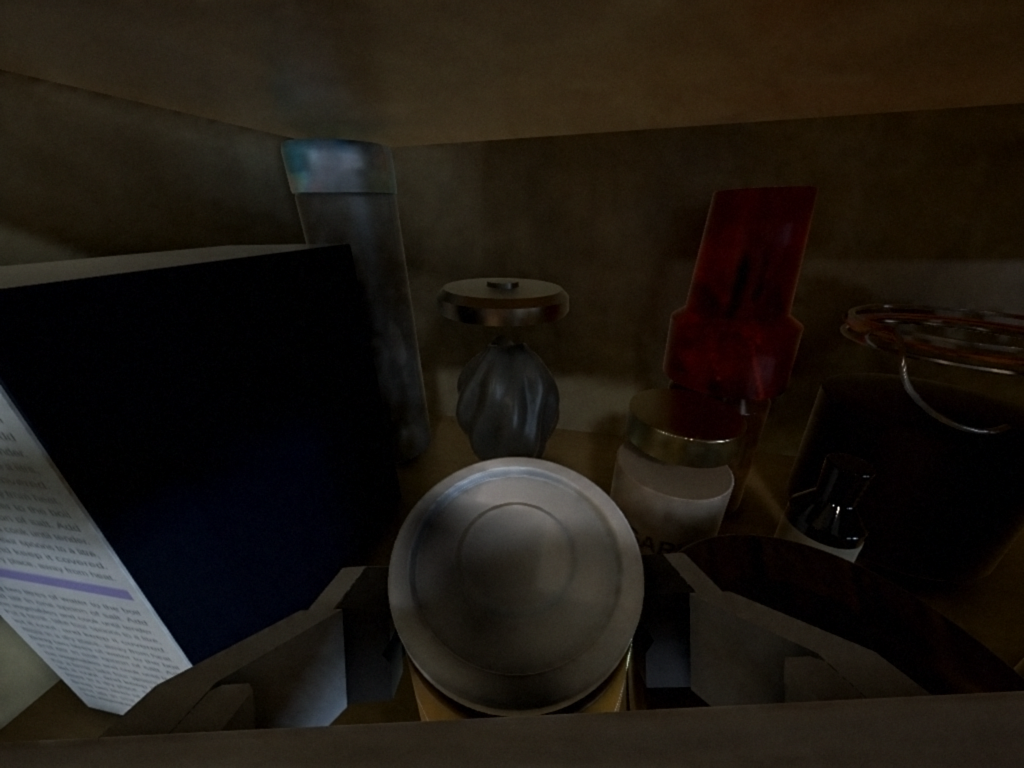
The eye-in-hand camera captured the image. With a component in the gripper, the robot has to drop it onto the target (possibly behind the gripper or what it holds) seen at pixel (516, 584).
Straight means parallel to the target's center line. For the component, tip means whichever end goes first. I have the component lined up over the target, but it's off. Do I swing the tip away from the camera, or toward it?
Toward the camera.
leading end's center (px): (515, 559)
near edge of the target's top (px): (519, 730)
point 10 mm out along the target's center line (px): (516, 551)
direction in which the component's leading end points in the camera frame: [0.01, 0.81, 0.58]
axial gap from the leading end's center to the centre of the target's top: 7.4 mm
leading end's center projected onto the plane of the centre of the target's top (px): (516, 584)
